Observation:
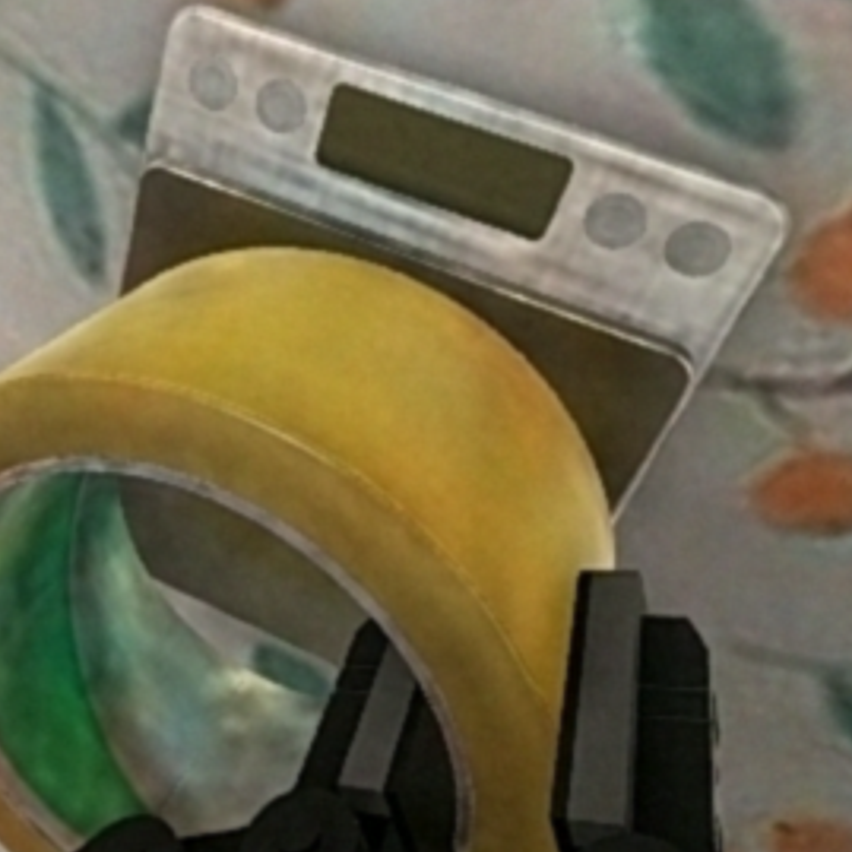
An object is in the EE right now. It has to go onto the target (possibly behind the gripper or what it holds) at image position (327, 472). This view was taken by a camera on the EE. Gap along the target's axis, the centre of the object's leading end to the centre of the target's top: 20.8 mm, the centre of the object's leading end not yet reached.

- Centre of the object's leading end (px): (304, 526)
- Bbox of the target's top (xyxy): [74, 151, 711, 737]
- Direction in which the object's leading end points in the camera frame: [0.42, -0.40, 0.81]
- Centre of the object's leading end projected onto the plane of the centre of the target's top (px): (338, 464)
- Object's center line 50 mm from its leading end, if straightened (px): (189, 741)
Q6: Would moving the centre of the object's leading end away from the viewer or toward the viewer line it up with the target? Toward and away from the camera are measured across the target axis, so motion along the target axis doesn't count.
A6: Away
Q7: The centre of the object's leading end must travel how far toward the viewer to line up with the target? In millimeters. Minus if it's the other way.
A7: -3
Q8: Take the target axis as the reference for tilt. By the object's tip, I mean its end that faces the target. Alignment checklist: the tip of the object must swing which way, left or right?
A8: left
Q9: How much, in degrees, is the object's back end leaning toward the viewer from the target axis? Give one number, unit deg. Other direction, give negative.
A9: 2
